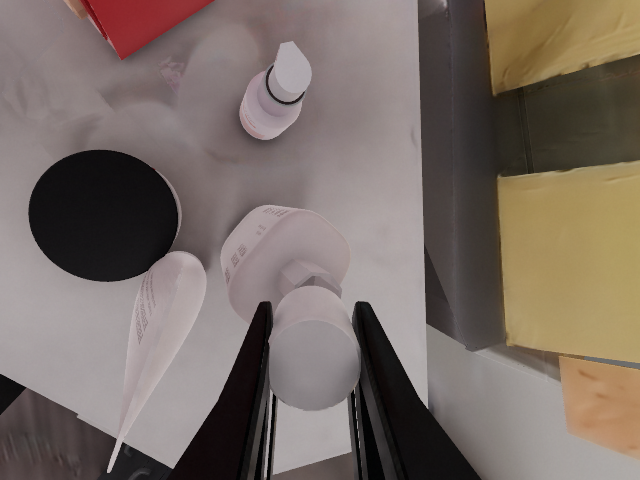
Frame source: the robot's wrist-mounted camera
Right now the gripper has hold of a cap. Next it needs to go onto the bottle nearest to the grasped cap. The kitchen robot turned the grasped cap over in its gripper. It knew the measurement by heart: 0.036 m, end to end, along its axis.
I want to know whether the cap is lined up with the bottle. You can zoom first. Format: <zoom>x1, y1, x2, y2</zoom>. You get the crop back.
<zoom>240, 220, 440, 420</zoom>
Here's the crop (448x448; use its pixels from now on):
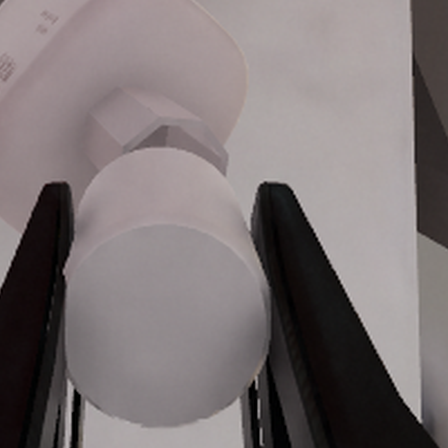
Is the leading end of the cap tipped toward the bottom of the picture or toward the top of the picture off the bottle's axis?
down
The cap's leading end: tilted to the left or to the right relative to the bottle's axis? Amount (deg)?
right, 15°
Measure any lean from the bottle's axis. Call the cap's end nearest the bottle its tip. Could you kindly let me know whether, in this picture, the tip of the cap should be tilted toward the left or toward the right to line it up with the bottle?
The tip should be tilted toward the left.
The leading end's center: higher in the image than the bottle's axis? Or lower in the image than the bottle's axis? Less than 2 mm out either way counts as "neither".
lower
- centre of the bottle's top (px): (173, 173)
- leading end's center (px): (159, 229)
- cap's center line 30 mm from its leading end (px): (162, 304)
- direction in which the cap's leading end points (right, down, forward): [-0.03, -0.07, 1.00]
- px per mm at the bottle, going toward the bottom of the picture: 5.6
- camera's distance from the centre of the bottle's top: 14.1 cm
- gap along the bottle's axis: 13.3 mm
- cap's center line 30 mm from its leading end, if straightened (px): (228, 312)
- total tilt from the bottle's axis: 16°
